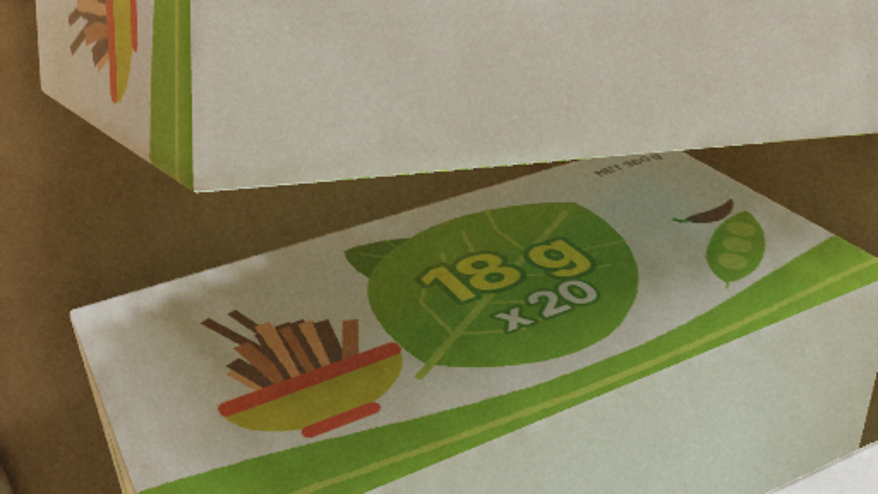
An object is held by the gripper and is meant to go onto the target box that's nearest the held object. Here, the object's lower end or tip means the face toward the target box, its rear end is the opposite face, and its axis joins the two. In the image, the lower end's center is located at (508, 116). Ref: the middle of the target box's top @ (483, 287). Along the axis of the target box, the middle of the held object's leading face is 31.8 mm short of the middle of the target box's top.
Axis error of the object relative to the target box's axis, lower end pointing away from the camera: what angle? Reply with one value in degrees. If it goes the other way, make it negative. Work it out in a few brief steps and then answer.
If it were straight, the object would be seen about 66° from end-on
It's seen about 81° from end-on
Its rear end leans 81 - 66 = 15° farther from the camera, so its lower end points closer to the camera
Answer: -15

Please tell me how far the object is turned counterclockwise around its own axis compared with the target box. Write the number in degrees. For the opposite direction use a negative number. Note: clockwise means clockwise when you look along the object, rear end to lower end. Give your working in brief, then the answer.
Across its lower end, its midline runs from (100, 137) to (767, 102)
Matched to the target box, that would run from (89, 129) to (791, 107)
So it's rolled about 5° counterclockwise
Answer: 5

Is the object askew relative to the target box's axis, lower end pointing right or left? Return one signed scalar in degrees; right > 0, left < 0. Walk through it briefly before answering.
Lower end at (508, 116)
10 mm back along its center line: (513, 58)
If it were straight, that would be at (507, 61)
The difference has a component of 5.5 px right
At about 5.89 px/mm, that's 5.5 / 5.89 = 0.9 mm
Its rear end leans asin(0.9 / 10) = 5° that way, so its lower end points left
Answer: -5

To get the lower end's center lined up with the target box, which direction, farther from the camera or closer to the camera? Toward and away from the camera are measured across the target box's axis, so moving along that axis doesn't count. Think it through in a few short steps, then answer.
Lower end at (508, 116), target box at (483, 287)
Gap along the axis ≈ 31.8 mm
Pushed straight on, it lands at (509, 269)
Its miss has a component of 16.7 px farther from the camera
Scale that way ≈ 2.9 px/mm
Offset = 16.7 / 2.9 = 5.8 mm
Answer: closer
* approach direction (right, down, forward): [0.05, 0.85, 0.52]
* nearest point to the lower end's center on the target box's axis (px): (479, 130)
